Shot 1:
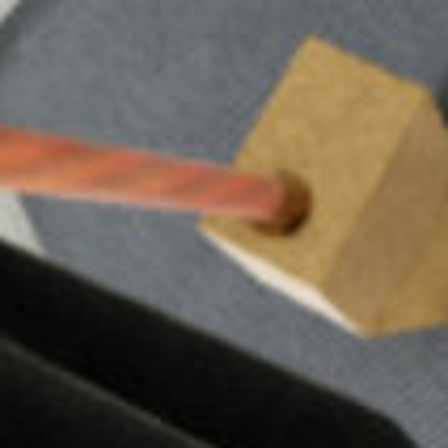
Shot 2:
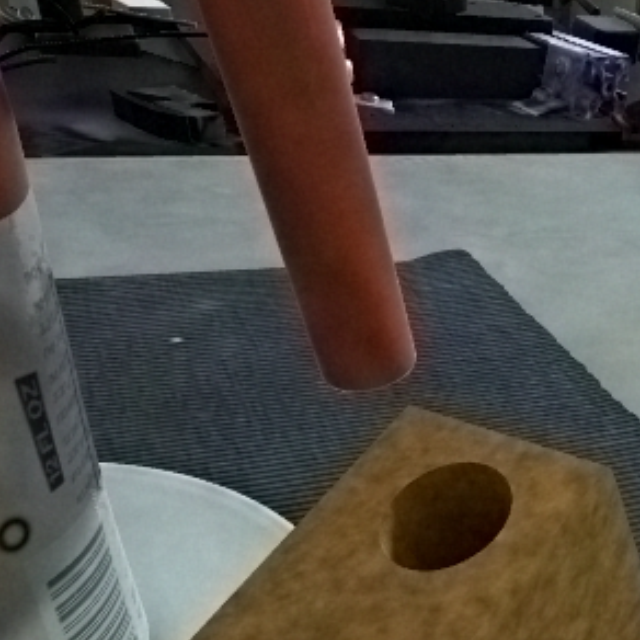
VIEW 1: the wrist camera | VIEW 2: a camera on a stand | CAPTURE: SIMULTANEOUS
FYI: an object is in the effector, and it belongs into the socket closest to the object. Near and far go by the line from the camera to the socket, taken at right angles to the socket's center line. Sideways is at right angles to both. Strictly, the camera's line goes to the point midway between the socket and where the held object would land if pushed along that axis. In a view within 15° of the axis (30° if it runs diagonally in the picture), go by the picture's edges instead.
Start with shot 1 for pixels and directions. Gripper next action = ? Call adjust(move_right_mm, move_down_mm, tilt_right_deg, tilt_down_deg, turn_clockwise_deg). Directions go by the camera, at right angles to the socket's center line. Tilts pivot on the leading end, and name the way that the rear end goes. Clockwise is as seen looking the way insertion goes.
adjust(-1.0, -2.9, 8, -11, 0)

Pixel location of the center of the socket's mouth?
(277, 203)

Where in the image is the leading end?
(262, 196)

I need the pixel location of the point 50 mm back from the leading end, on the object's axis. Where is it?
(139, 177)

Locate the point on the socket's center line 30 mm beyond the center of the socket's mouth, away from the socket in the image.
(237, 159)

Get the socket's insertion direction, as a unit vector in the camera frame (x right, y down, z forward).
[0.27, 0.32, 0.91]

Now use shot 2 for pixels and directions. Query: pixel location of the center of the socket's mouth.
(444, 514)

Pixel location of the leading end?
(370, 369)

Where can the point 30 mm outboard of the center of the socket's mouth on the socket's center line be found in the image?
(284, 232)

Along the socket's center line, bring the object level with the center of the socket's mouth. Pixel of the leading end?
(440, 493)

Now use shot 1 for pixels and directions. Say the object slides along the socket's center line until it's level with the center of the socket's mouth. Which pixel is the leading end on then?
(282, 217)

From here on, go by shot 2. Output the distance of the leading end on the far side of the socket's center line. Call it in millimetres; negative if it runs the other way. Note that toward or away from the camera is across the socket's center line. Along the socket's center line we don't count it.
3.0

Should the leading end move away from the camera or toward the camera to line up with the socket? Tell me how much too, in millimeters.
Toward, 3.0 mm
